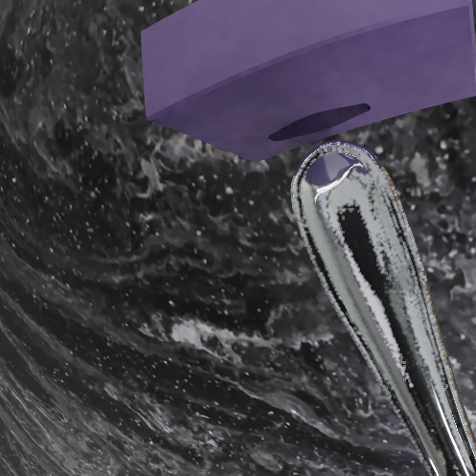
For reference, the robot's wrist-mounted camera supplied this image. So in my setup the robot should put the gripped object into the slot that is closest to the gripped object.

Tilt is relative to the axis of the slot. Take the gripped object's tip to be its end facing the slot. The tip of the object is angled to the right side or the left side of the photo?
It is angled to the left side.

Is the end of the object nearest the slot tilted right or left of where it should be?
left

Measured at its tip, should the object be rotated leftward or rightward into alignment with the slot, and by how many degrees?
Rightward, 9°

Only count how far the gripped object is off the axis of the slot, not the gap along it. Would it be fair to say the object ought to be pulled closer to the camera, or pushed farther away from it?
pushed

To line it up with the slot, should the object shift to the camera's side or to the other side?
the other side
